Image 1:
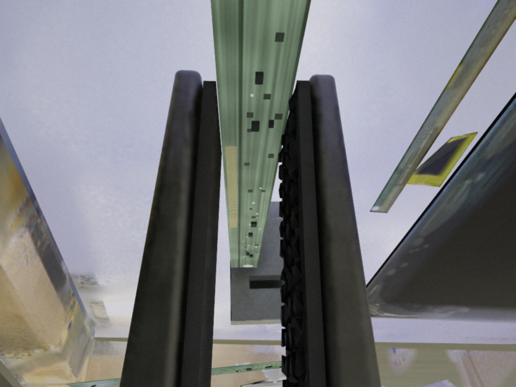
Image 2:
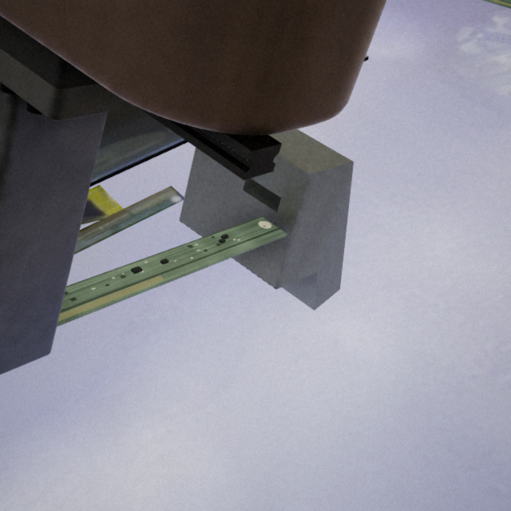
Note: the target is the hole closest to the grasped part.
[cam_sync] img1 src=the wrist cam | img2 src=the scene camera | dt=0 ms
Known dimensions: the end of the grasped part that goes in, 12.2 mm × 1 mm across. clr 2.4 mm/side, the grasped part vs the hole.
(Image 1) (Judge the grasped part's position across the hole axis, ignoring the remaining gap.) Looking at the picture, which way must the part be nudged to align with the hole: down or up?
Down

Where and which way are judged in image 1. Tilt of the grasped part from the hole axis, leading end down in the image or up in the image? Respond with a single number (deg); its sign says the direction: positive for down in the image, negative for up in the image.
1

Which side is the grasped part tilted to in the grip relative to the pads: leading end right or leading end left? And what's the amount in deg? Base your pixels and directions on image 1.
0°

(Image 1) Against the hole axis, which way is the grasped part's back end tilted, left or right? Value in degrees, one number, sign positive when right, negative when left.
-1
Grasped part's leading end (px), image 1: [244, 266]
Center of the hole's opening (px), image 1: [267, 281]
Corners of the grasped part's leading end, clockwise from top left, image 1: [231, 265], [257, 265], [257, 267], [231, 267]
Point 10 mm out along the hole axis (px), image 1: [269, 277]
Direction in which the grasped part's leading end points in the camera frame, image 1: [-0.05, 0.39, 0.92]
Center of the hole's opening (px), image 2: [261, 193]
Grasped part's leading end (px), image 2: [273, 226]
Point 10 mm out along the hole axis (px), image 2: [242, 199]
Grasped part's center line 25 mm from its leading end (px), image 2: [225, 244]
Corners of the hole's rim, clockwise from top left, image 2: [246, 175], [281, 197], [277, 212], [242, 190]
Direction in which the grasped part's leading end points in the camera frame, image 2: [0.65, -0.26, 0.71]
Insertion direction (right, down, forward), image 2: [0.66, -0.24, 0.71]
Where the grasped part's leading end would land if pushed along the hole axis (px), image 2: [278, 224]
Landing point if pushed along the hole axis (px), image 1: [244, 267]

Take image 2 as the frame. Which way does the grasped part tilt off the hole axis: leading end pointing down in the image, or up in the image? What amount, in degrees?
1° up

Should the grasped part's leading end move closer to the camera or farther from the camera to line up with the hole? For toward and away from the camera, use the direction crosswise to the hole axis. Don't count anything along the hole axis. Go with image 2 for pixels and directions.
Farther

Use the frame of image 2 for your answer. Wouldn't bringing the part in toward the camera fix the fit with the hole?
No
